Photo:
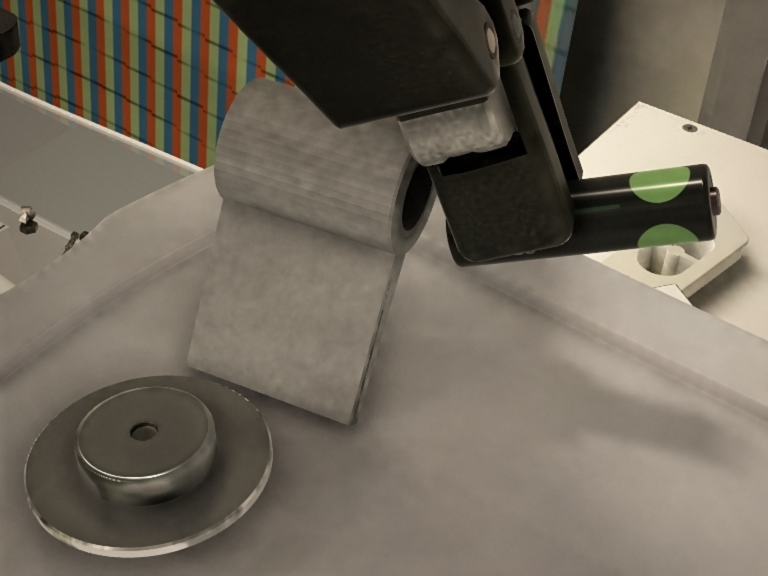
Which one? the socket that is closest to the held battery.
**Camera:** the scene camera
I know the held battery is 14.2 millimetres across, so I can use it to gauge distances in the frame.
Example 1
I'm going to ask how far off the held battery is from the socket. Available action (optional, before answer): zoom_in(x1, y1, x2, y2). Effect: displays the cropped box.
zoom_in(330, 70, 740, 480)
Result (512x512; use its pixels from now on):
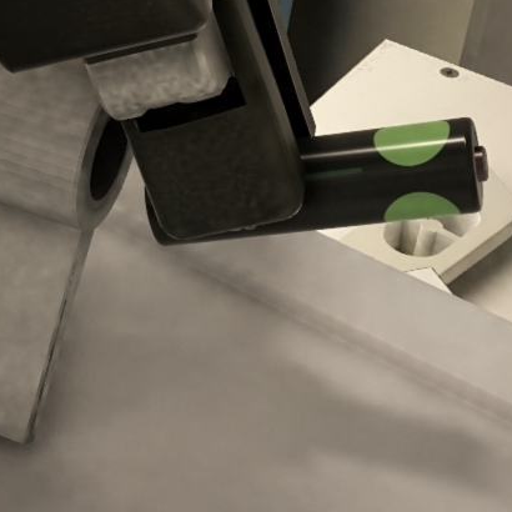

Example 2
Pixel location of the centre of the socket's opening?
(110, 153)

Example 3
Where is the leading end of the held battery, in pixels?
(155, 202)

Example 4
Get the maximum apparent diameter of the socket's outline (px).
98 px

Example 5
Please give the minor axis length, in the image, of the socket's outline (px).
28 px

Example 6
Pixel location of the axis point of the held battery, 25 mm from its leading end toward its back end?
(313, 183)

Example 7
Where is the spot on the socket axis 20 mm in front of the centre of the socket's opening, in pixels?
(231, 191)

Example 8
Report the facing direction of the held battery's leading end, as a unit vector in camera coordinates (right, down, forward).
[-0.94, 0.10, 0.32]

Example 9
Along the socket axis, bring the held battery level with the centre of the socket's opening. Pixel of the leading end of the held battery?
(109, 187)

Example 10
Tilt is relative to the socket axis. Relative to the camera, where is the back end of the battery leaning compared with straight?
Toward the camera

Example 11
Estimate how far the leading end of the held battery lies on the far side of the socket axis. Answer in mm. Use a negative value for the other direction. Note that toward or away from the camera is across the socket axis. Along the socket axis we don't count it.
5.3

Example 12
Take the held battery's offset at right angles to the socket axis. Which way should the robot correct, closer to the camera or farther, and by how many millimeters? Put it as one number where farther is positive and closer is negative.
-5.3 mm
